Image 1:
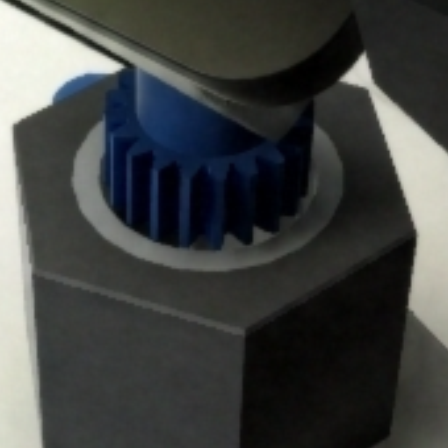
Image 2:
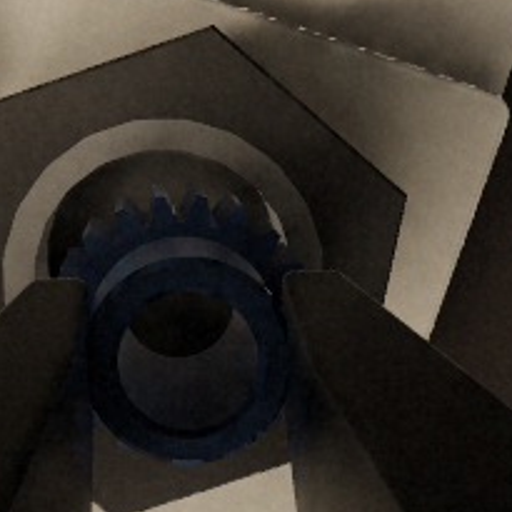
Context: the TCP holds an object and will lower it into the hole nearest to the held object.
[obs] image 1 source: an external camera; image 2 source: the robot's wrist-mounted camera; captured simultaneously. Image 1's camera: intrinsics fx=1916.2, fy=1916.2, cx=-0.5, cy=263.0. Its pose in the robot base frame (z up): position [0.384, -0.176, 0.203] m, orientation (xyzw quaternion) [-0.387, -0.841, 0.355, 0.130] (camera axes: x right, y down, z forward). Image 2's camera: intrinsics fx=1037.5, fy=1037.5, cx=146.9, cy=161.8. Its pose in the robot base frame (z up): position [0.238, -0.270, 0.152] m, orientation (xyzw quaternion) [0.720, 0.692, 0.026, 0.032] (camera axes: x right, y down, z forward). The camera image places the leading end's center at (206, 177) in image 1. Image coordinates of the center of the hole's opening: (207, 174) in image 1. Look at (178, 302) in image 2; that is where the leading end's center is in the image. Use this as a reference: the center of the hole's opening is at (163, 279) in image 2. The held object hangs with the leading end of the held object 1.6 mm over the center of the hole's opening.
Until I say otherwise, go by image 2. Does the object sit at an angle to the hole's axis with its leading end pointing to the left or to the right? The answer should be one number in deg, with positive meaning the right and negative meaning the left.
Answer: -1
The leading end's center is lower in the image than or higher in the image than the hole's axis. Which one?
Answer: lower
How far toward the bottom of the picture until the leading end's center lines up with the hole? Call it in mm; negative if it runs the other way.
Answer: -1.9
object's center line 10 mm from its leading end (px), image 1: (209, 110)
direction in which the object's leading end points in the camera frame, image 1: [0.04, 0.69, 0.72]
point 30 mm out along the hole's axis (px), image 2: (166, 368)
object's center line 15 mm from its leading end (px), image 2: (185, 343)
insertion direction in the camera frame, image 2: [0.01, -0.08, 1.00]
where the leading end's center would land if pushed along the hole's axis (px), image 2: (177, 299)
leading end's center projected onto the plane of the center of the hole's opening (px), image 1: (205, 188)
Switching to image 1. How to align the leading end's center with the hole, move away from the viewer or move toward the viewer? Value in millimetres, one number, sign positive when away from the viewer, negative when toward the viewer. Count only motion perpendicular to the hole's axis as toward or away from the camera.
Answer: 2.3
